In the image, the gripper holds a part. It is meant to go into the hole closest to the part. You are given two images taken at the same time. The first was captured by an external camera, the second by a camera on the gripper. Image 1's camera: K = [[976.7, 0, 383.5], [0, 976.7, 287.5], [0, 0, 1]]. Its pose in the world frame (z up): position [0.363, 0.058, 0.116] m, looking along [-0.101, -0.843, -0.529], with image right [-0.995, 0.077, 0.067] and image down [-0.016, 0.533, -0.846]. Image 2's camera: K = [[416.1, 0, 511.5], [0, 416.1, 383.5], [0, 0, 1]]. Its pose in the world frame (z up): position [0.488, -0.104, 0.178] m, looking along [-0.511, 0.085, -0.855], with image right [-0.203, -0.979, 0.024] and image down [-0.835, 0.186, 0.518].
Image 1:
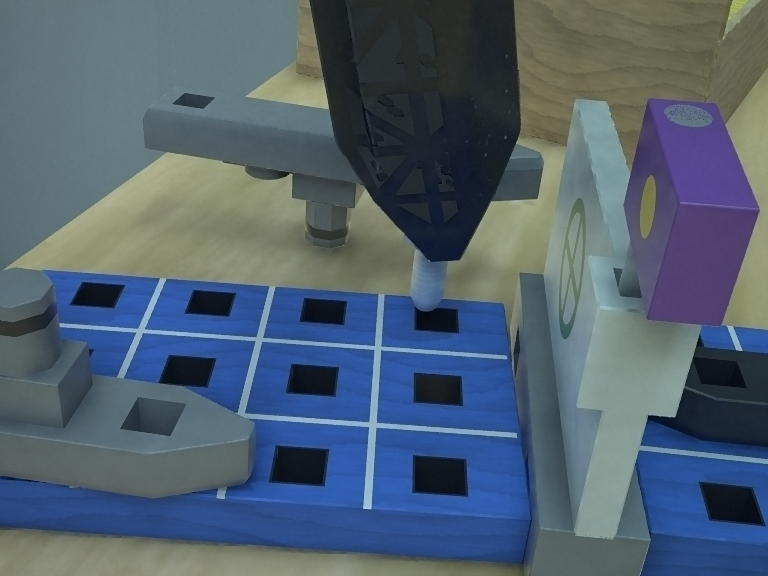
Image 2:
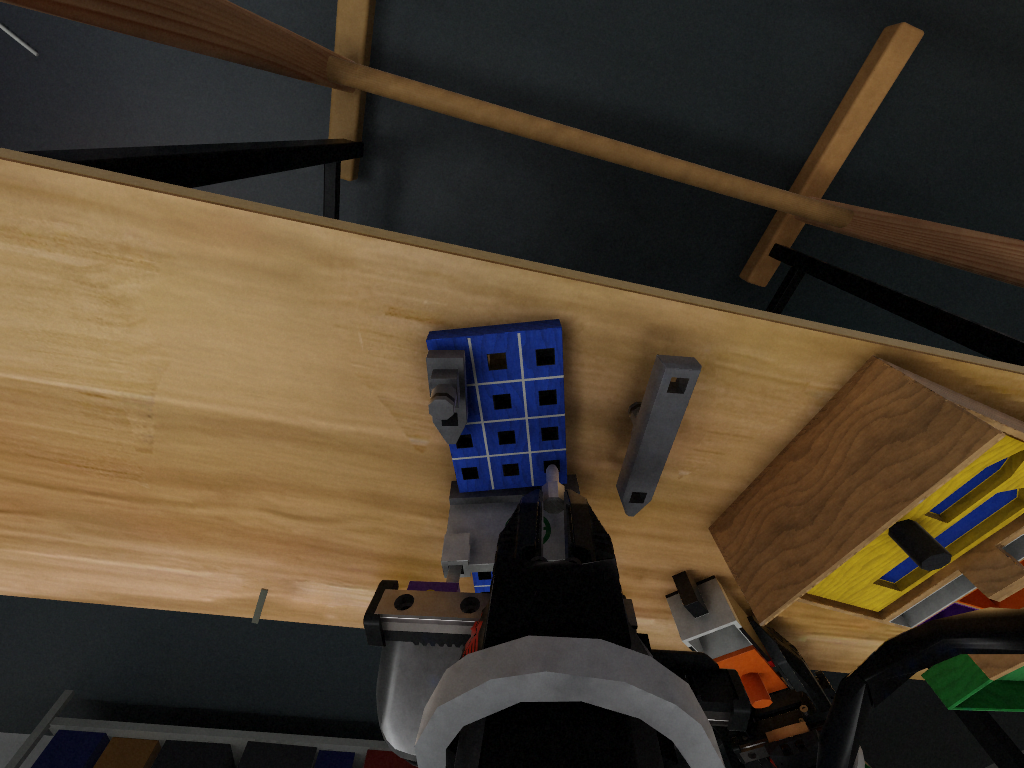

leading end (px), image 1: (425, 305)
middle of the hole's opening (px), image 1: (436, 319)
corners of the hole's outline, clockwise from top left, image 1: (416, 307), (456, 310), (457, 332), (416, 329)
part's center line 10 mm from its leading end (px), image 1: (430, 263)
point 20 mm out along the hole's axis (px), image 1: (446, 229)
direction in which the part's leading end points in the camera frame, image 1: [-0.08, 0.81, 0.59]
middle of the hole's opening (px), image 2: (551, 466)
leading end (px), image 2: (552, 466)
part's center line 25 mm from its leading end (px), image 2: (553, 503)
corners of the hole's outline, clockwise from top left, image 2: (544, 461), (558, 460), (559, 471), (544, 472)
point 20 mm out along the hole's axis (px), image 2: (556, 494)
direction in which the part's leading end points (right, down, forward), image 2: [0.05, -0.53, 0.85]
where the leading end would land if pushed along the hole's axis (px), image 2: (551, 462)
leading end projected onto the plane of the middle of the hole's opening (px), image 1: (423, 318)
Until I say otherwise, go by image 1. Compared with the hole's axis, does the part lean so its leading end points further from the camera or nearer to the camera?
further
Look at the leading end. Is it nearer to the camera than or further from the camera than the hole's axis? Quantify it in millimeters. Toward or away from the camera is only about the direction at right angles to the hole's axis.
nearer, 0.3 mm
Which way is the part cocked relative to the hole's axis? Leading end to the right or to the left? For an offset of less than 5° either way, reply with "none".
none
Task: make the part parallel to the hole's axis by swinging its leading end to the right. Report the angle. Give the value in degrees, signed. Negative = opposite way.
1
